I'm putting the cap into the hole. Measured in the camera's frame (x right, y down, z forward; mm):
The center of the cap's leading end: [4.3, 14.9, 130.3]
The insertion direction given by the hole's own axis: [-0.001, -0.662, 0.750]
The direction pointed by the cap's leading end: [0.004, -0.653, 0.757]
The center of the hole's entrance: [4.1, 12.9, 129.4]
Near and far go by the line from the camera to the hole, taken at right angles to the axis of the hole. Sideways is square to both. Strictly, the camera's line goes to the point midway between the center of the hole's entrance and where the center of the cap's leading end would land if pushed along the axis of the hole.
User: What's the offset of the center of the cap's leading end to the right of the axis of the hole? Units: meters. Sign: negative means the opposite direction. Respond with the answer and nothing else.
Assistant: 0.0001

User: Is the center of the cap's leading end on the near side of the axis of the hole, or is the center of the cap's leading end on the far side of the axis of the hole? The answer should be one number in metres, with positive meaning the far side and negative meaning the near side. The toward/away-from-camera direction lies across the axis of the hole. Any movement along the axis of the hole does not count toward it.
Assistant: 0.0022

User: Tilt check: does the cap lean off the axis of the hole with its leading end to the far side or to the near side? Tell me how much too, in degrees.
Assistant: 1° to the far side
